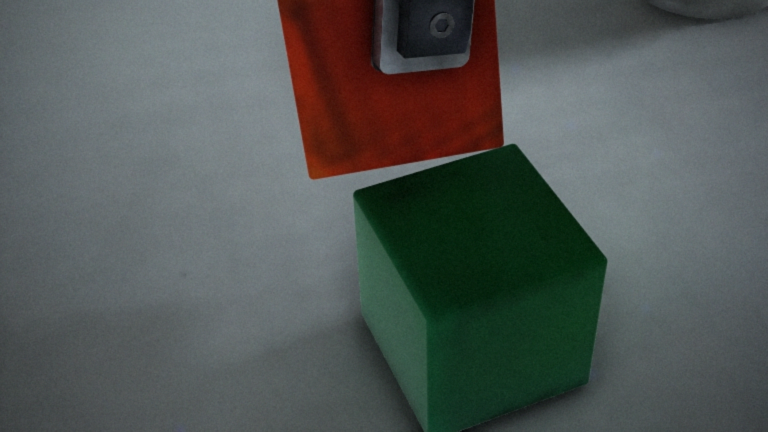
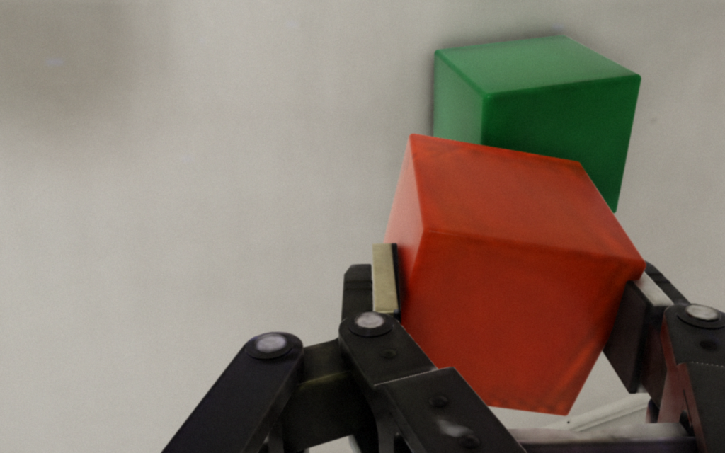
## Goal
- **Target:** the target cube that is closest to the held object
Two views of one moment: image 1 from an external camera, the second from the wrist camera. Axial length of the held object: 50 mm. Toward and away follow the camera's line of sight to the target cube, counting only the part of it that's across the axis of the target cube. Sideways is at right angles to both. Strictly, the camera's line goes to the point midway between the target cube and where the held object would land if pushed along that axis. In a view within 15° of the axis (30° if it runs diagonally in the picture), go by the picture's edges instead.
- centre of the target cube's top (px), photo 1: (475, 222)
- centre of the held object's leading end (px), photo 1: (393, 120)
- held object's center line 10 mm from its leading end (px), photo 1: (389, 86)
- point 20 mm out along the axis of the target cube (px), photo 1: (477, 163)
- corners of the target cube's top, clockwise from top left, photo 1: (350, 188), (515, 139), (611, 259), (428, 321)
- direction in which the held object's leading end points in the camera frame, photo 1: [0.12, 0.84, 0.54]
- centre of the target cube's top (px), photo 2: (556, 160)
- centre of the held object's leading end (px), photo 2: (472, 220)
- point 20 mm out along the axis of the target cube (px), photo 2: (589, 189)
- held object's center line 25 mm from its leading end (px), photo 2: (486, 269)
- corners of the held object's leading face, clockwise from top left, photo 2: (409, 131), (580, 160), (525, 295), (374, 273)
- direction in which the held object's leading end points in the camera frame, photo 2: [0.00, -0.53, 0.85]
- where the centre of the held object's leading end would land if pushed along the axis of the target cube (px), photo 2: (457, 199)
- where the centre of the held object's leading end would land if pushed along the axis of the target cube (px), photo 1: (394, 157)

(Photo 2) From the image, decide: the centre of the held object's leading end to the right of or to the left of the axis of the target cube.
left

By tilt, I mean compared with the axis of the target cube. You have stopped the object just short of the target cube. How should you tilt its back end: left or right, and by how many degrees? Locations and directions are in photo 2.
Right, 9.3°

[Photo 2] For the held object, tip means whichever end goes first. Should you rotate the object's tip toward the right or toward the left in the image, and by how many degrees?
Toward the left, 9.3°

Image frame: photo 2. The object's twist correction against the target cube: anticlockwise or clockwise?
The twist correction is anticlockwise.

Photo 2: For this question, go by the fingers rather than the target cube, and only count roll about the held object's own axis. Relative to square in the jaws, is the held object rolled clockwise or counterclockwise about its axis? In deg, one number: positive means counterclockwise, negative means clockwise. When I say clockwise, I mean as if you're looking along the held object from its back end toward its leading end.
-12.1

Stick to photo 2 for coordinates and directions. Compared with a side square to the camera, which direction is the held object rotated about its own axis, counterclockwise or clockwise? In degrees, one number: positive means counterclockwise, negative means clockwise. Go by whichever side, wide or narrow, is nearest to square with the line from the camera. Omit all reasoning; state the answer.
-28.9

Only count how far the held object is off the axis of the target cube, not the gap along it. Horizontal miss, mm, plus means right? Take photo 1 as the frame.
-21.4 mm
